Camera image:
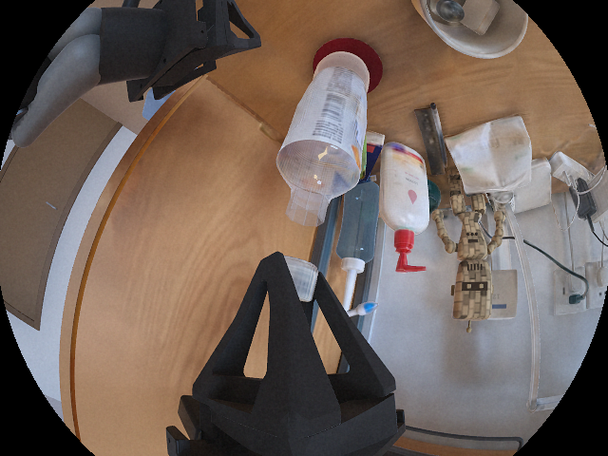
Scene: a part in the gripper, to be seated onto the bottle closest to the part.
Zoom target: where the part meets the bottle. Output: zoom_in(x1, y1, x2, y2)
zoom_in(250, 190, 350, 290)
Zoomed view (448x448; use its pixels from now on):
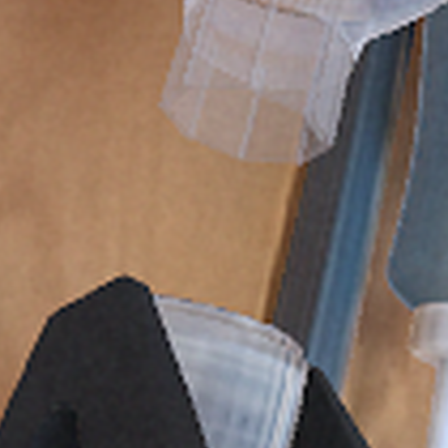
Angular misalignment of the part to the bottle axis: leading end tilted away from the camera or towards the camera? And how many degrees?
0 degrees
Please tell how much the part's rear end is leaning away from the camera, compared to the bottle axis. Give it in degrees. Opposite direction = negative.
0
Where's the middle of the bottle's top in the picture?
(244, 126)
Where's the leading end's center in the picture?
(195, 326)
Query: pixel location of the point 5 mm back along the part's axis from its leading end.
(186, 364)
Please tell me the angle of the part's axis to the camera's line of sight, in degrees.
77 degrees
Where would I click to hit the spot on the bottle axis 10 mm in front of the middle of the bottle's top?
(227, 193)
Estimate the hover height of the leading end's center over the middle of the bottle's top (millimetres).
28.5 mm
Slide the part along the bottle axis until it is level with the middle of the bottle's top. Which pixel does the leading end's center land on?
(249, 122)
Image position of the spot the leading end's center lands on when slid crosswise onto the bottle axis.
(191, 327)
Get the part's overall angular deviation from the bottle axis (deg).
1 degree
